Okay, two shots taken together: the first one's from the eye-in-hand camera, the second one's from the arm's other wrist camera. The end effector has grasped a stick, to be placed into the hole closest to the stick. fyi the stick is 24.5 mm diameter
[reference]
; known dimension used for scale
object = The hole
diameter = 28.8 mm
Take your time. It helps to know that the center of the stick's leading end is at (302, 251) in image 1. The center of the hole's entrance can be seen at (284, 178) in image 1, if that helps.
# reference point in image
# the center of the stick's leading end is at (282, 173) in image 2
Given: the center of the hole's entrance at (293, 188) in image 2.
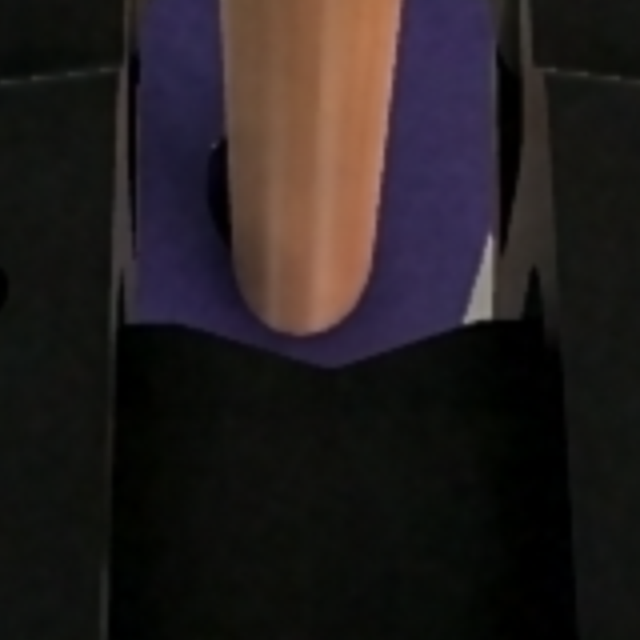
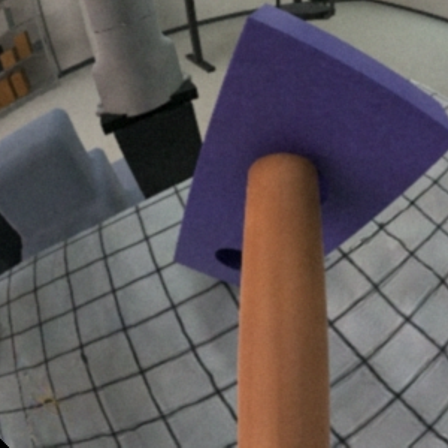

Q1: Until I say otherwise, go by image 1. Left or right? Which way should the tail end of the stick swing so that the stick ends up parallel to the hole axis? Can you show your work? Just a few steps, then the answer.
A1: Leading end at (302, 251)
50 mm back along its center line: (307, 115)
If it were straight, that would be at (358, 195)
The difference has a component of 50.2 px left
At about 6.59 px/mm, that's 50.2 / 6.59 = 7.6 mm
Its tail end leans asin(7.6 / 50) = 9° that way, so its leading end points right
So: right

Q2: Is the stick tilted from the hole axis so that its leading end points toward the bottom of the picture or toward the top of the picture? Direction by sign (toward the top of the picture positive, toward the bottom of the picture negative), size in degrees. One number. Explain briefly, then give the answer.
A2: Leading end at (302, 251)
50 mm back along its center line: (307, 115)
If it were straight, that would be at (358, 195)
The difference has a component of 80.4 px toward the top of the picture
At about 7.91 px/mm, that's 80.4 / 7.91 = 10.2 mm
Its tail end leans asin(10.2 / 50) = 12° that way, so its leading end points toward the bottom of the picture
So: -12

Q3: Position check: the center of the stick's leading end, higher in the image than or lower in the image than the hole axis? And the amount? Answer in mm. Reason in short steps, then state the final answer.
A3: Leading end at (302, 251), hole at (284, 178)
Gap along the axis ≈ 3.3 mm
Pushed straight in, it lands at (299, 254)
Its miss has a component of 75.6 px toward the bottom of the picture
Scale that way ≈ 6.69 px/mm
Offset = 75.6 / 6.69 = 11.3 mm
So: 11.3 mm lower

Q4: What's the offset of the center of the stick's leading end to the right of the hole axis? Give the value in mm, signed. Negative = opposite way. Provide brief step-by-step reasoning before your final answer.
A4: Leading end at (302, 251), hole at (284, 178)
Gap along the axis ≈ 3.3 mm
Pushed straight in, it lands at (299, 254)
Its miss has a component of 18.4 px right
Scale that way ≈ 5.42 px/mm
Offset = 18.4 / 5.42 = 3.4 mm
So: +3.4
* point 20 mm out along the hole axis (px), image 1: (301, 154)
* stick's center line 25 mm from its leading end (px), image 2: (283, 240)
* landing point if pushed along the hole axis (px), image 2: (284, 166)
